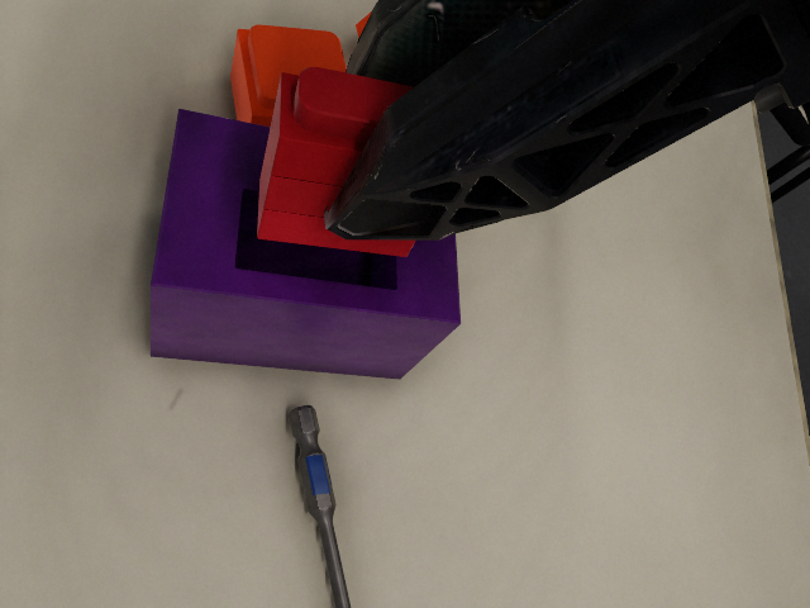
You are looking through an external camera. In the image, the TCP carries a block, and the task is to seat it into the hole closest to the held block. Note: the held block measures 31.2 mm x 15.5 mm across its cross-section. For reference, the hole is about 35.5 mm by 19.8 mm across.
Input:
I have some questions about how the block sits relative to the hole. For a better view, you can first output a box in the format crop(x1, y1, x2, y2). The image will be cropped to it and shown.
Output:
crop(150, 40, 510, 400)
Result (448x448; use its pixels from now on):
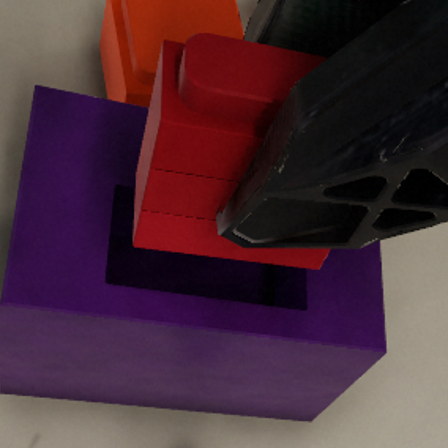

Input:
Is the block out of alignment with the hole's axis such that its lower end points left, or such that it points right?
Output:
right

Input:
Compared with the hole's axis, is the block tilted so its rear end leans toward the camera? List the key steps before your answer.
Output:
Lower end at (228, 221)
30 mm back along its center line: (276, 91)
If it were straight, that would be at (281, 109)
The difference has a component of 15.0 px away from the camera
At about 5.45 px/mm, that's 15.0 / 5.45 = 2.8 mm
Its rear end leans asin(2.8 / 30) = 5° that way, so its lower end points toward the camera
Answer: no

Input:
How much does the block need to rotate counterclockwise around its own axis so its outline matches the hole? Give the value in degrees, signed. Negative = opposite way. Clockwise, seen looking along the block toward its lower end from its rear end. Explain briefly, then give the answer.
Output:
Across its lower end, its midline runs from (134, 208) to (316, 233)
Matched to the hole, that would run from (134, 207) to (316, 235)
So it's rolled about 1° counterclockwise
Answer: -1

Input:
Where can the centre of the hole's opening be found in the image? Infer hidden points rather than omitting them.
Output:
(211, 248)

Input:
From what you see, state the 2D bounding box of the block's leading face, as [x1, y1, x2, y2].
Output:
[132, 171, 319, 270]

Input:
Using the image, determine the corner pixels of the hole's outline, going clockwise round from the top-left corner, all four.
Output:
(114, 183), (305, 217), (307, 311), (104, 283)

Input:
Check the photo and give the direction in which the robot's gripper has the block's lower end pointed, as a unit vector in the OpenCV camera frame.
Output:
[-0.31, 0.49, 0.81]

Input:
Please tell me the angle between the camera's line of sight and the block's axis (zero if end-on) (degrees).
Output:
40°

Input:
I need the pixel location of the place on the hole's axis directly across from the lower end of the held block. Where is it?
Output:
(224, 221)

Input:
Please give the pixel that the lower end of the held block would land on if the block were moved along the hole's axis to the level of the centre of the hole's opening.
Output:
(215, 248)
